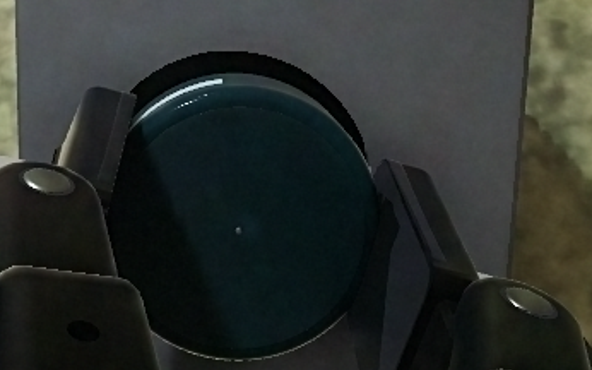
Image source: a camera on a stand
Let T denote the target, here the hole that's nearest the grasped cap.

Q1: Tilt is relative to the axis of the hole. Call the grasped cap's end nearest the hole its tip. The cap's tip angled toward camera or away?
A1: away
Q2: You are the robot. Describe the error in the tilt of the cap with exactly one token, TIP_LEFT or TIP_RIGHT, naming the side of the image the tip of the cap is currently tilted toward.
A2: TIP_LEFT
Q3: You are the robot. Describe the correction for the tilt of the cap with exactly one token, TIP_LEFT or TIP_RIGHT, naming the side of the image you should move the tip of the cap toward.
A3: TIP_RIGHT
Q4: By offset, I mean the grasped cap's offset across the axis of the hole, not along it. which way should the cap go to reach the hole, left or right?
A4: left
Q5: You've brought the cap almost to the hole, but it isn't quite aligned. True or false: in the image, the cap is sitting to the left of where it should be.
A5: False
